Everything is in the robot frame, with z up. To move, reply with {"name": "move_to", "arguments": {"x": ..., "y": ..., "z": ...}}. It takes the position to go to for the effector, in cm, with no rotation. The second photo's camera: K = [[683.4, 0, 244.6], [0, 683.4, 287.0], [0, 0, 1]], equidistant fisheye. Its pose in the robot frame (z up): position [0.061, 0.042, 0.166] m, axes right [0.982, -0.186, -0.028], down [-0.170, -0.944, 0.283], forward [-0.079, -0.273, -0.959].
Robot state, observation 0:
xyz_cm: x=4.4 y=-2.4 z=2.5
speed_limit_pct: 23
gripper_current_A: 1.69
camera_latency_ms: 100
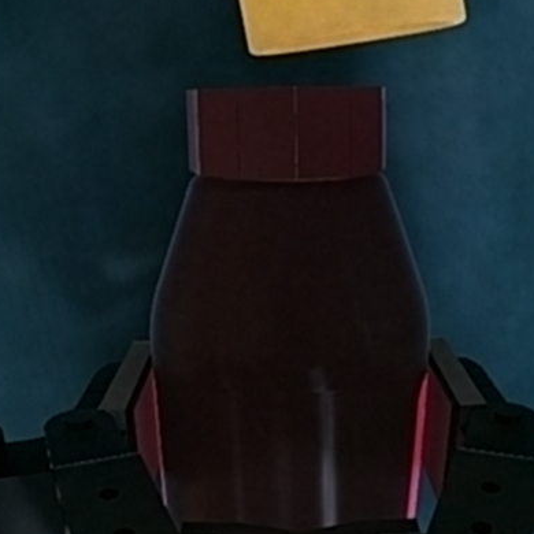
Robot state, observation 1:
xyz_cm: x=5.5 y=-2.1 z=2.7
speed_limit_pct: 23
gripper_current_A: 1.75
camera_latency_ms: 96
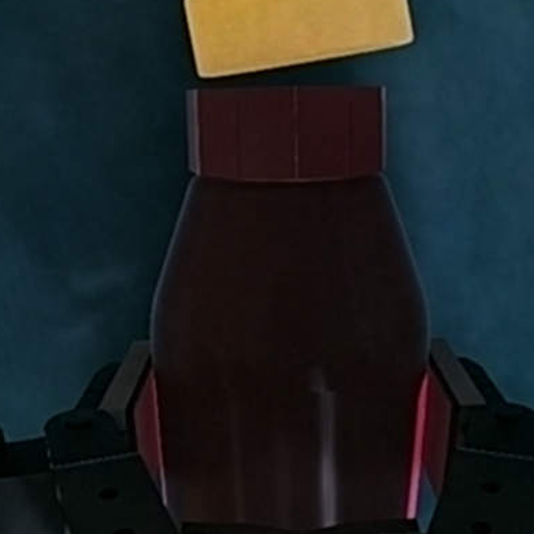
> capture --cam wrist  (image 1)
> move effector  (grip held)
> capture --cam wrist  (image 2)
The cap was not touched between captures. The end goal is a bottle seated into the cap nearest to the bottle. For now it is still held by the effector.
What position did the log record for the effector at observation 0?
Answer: x=4.4 y=-2.4 z=2.5
